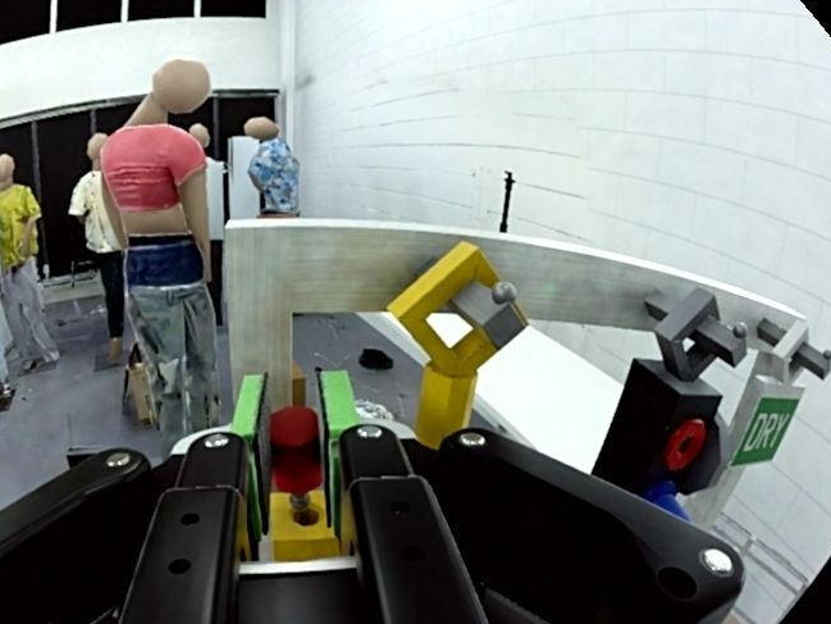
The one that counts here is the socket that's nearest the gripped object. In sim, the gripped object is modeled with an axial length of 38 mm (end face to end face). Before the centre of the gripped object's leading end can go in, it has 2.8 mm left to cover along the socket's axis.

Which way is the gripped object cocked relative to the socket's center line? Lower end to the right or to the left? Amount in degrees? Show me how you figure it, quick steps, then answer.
Lower end at (300, 508)
30 mm back along its center line: (295, 445)
If it were straight, that would be at (301, 432)
The difference has a component of 6.1 px to the left
At about 3.46 px/mm, that's 6.1 / 3.46 = 1.8 mm
Its top leans asin(1.8 / 30) = 3° that way, so its lower end points to the right
Final answer: 3° right
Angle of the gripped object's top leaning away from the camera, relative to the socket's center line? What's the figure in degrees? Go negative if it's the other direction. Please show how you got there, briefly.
If it were straight, the gripped object would be seen about 48° from end-on
It's seen about 37° from end-on
Its top leans 48 - 37 = 11° nearer to the camera, so its lower end points further from the camera
Final answer: -11
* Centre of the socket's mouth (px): (306, 513)
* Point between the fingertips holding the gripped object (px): (292, 412)
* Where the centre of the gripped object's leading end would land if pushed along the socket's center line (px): (300, 514)
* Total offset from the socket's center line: 2.0 mm
